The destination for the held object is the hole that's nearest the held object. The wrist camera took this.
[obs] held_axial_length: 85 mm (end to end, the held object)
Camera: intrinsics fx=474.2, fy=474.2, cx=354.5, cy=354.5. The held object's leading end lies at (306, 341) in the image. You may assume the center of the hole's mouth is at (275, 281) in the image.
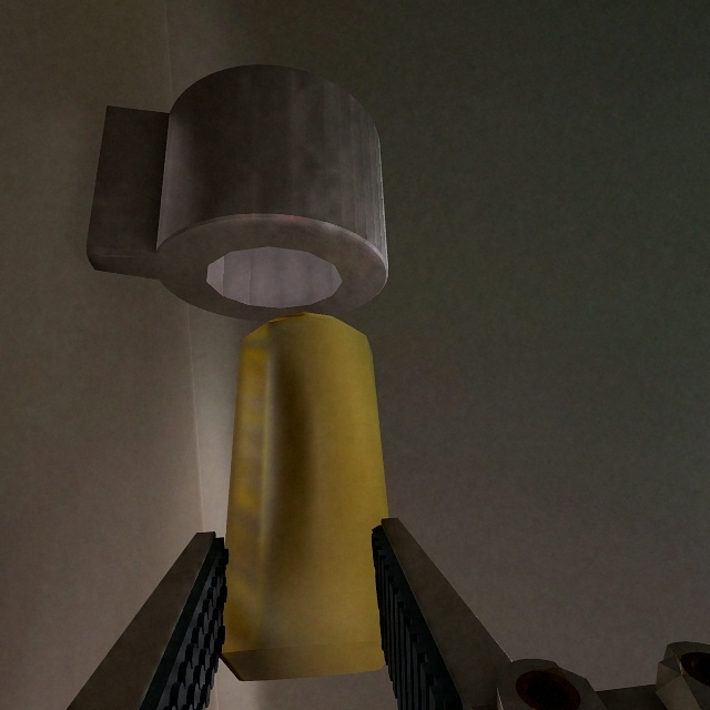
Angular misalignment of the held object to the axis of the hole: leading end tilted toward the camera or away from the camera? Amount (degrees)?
Away, 15°
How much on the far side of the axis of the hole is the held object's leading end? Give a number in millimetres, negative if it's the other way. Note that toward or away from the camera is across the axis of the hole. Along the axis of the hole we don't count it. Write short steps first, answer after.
Leading end at (306, 341), hole at (275, 281)
Gap along the axis ≈ 17.5 mm
Pushed straight in, it lands at (305, 289)
Its miss has a component of 7.8 px away from the camera
Scale that way ≈ 1.41 px/mm
Offset = 7.8 / 1.41 = 5.5 mm
=> +5.5
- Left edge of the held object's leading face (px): (252, 341)
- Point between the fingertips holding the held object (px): (301, 573)
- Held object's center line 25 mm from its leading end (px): (307, 416)
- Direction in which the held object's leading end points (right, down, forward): [-0.07, -0.84, 0.53]
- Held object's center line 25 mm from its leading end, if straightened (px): (306, 422)
